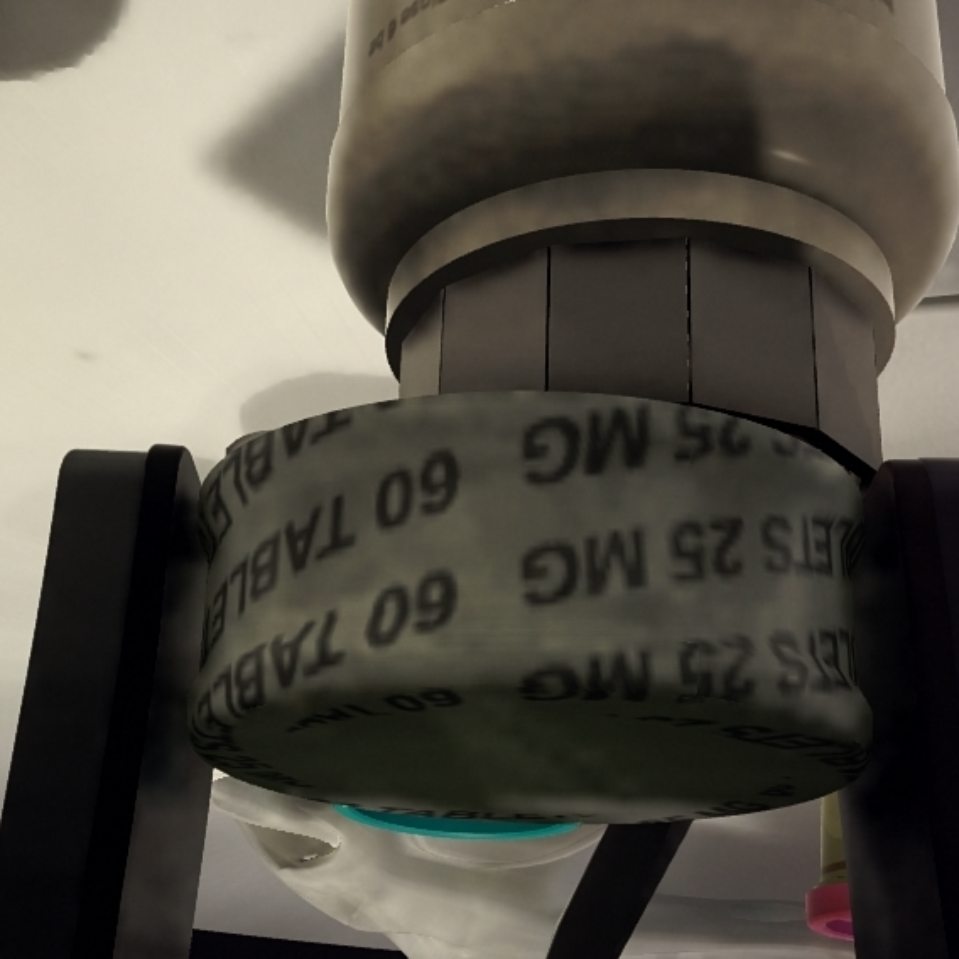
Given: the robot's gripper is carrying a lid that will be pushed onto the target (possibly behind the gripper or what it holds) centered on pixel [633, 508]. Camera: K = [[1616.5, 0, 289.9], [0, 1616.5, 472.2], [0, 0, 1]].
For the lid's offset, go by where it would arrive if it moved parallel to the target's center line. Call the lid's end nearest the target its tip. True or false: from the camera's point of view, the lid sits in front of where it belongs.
True
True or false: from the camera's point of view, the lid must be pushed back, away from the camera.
True
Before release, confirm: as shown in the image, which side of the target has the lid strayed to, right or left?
Left
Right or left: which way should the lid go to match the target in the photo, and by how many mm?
Right, 7 mm
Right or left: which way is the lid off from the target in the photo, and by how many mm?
Left, 7 mm
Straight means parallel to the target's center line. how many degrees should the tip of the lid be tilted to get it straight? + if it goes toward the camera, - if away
-2.8°
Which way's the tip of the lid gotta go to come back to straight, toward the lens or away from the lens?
Away
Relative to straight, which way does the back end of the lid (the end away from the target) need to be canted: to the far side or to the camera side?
Camera side
